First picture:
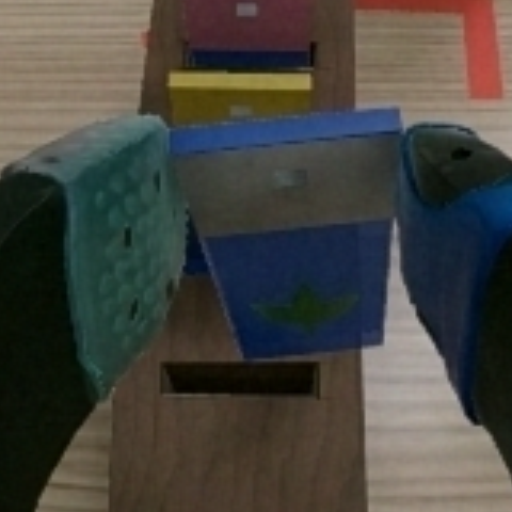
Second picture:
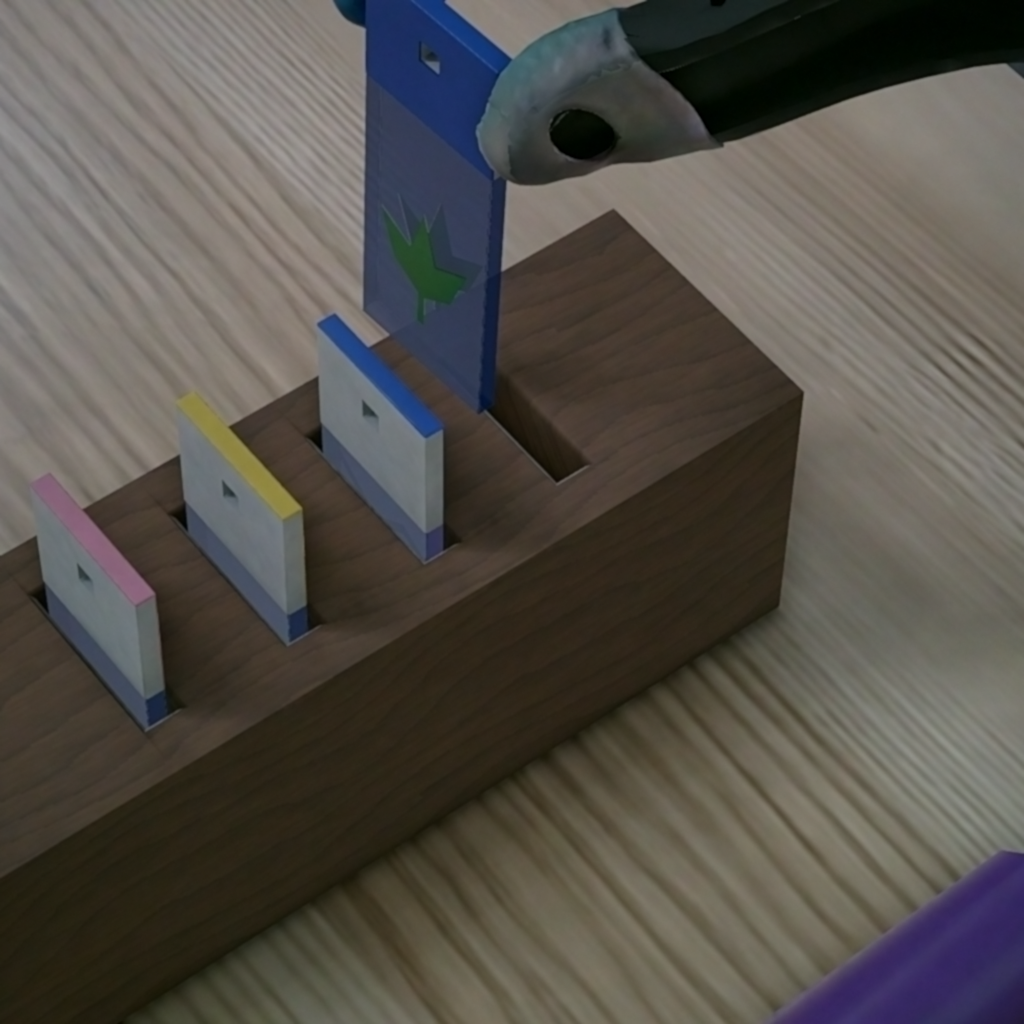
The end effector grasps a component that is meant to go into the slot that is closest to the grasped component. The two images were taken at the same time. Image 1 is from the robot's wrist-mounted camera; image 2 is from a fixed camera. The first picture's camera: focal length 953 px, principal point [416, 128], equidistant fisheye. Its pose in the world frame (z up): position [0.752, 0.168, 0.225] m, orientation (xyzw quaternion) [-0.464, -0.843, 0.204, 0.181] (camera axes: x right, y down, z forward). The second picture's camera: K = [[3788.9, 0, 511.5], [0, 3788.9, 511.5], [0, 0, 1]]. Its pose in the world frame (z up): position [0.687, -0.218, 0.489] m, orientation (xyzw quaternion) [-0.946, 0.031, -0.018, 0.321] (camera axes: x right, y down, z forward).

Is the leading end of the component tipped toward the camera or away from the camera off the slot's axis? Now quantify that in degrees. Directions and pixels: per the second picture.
3 deg away

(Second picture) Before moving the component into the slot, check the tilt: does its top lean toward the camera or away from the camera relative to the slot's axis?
Toward

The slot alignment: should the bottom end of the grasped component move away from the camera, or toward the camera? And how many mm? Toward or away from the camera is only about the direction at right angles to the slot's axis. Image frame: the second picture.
7.4 mm toward

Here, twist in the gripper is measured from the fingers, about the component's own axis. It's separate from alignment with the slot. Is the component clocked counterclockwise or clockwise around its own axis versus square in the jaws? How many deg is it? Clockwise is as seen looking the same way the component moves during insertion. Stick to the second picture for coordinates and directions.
7 deg counterclockwise

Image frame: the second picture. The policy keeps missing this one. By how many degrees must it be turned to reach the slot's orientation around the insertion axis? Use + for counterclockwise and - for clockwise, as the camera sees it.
-6°

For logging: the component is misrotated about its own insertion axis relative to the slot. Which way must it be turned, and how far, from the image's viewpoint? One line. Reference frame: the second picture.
clockwise 6 degrees

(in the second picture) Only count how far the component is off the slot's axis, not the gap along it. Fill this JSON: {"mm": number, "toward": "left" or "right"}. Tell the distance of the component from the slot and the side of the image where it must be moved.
{"mm": 12.8, "toward": "right"}

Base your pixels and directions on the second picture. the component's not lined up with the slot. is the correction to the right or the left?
to the right

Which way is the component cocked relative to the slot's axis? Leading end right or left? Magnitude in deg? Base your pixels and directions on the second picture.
2 deg left
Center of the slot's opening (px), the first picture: [237, 380]
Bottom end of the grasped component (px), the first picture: [312, 346]
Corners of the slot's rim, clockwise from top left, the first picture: [160, 361], [316, 364], [317, 397], [159, 395]
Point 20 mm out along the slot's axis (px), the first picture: [231, 347]
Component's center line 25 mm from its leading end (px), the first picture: [305, 296]
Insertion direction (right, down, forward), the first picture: [-0.12, 0.51, 0.85]
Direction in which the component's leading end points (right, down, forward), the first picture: [-0.06, 0.52, 0.85]
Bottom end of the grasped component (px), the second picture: [427, 357]
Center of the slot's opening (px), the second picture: [513, 411]
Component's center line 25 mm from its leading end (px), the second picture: [431, 251]
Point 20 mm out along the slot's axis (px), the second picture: [515, 322]
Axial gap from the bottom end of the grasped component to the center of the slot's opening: 3.3 mm
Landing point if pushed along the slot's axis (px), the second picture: [427, 371]
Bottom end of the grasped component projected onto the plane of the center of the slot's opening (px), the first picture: [312, 351]
